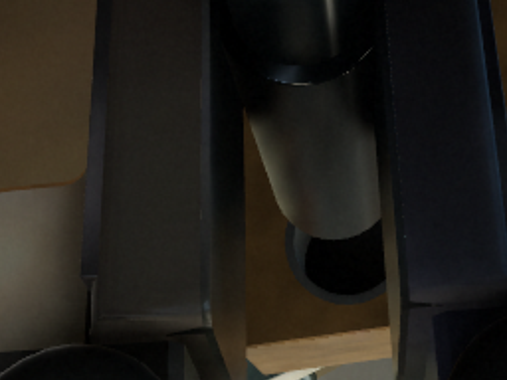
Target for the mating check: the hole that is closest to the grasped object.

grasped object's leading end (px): (334,179)
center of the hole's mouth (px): (347,239)
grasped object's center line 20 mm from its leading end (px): (321,111)
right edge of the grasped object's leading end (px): (395,178)
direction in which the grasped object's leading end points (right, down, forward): [0.04, 0.48, 0.88]
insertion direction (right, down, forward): [0.06, 0.46, 0.89]
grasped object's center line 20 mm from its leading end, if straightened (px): (316,117)
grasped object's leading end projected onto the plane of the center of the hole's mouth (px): (356,254)
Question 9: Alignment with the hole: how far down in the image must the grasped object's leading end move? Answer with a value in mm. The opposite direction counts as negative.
-1.9
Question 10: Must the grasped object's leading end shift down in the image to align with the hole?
no
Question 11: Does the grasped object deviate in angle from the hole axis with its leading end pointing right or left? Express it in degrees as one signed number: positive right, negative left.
-1.3
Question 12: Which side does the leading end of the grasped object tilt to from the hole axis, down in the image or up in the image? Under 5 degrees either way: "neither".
neither
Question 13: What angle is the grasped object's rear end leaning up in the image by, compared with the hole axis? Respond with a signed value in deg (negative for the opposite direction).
1.5
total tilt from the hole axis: 2.0 degrees
